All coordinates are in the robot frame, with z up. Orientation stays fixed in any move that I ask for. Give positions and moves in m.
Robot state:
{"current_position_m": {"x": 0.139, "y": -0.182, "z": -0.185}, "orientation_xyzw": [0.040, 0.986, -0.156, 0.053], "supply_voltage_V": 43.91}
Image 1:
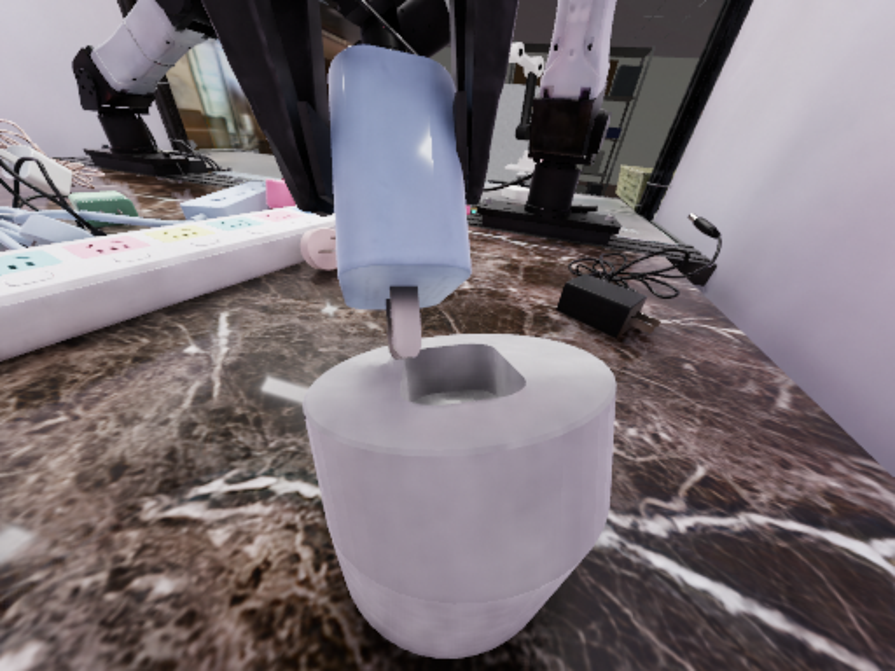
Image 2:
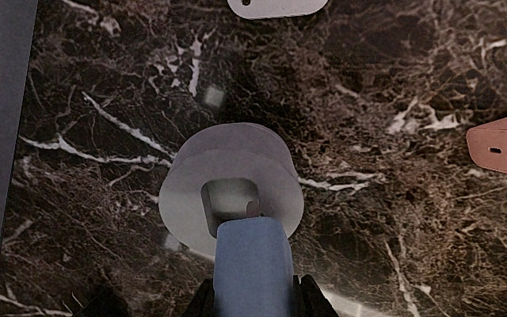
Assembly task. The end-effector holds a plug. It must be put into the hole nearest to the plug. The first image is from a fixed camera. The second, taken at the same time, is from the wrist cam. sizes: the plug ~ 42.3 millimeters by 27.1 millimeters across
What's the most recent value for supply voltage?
43.91 V

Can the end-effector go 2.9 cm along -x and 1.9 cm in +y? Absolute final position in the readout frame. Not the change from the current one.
{"x": 0.110, "y": -0.163, "z": -0.185}
